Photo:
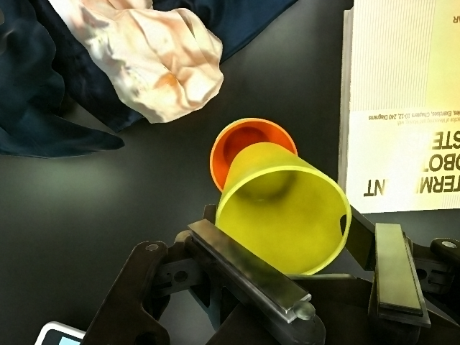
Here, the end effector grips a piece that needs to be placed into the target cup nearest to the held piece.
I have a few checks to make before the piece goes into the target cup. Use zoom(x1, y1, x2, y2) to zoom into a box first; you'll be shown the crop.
zoom(180, 90, 350, 260)
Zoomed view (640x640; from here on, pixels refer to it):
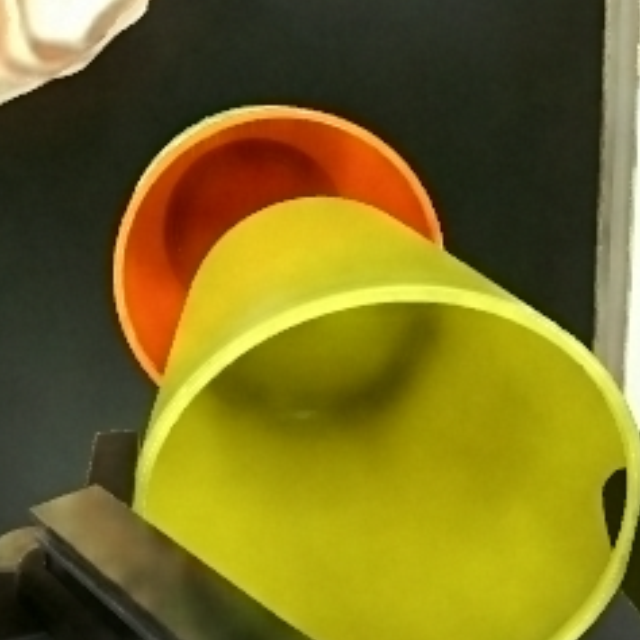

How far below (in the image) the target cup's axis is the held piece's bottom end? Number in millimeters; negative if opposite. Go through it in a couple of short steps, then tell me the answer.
Leading end at [310, 311], target cup at [279, 277]
Gap along the axis ≈ 7.7 mm
Pushed straight in, it lands at [306, 304]
Its miss has a component of 27.2 px toward the bottom of the picture
Scale that way ≈ 4.18 px/mm
Offset = 27.2 / 4.18 = 6.5 mm
So: 6.5

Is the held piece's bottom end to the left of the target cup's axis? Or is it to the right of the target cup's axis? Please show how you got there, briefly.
Leading end at [310, 311], target cup at [279, 277]
Gap along the axis ≈ 7.7 mm
Pushed straight in, it lands at [306, 304]
Its miss has a component of 27.3 px to the right
Scale that way ≈ 4.26 px/mm
Offset = 27.3 / 4.26 = 6.4 mm
So: right

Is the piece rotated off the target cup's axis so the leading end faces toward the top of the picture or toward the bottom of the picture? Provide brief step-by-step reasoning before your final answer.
Leading end at [310, 311]
50 mm back along its center line: [348, 418]
If it were straight, that would be at [347, 373]
The difference has a component of 46.8 px toward the bottom of the picture
At about 5.33 px/mm, that's 46.8 / 5.33 = 8.8 mm
Its rear end leans asin(8.8 / 50) = 10° that way, so its leading end points toward the top of the picture
So: up

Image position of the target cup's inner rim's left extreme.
[121, 277]

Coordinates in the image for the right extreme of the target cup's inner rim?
[436, 276]

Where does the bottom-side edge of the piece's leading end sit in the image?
[304, 412]
